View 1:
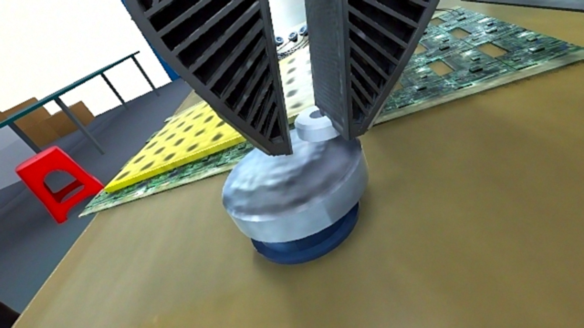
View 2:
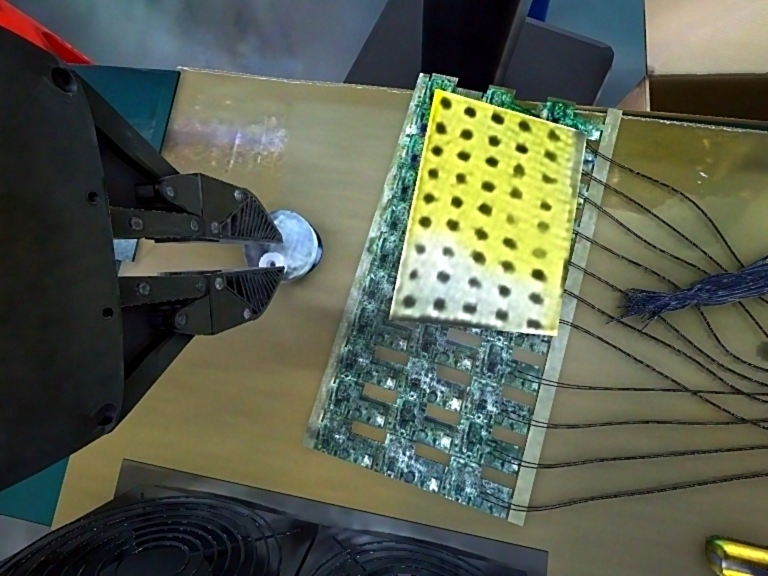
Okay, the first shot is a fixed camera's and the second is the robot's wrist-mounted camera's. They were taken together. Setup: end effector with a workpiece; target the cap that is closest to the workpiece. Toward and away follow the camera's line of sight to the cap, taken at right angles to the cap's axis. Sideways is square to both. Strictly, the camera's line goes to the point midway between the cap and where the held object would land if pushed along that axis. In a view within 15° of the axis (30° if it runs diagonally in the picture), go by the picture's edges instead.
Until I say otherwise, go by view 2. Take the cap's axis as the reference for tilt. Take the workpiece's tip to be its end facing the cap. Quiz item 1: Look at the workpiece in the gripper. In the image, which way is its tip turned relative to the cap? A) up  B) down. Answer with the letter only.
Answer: A
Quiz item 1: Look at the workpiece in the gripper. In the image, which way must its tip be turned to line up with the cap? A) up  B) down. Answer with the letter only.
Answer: B
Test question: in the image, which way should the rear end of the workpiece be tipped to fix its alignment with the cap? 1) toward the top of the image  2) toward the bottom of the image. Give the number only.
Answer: 1
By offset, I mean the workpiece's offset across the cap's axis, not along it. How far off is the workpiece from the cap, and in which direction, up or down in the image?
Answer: 12 mm down
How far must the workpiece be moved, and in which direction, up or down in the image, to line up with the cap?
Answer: 12 mm up
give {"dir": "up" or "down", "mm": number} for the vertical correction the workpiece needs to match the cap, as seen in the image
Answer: {"dir": "up", "mm": 12}
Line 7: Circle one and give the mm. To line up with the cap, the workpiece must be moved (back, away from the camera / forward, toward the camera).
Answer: Back, away from the camera, 8 mm
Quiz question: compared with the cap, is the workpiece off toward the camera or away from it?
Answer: Toward it
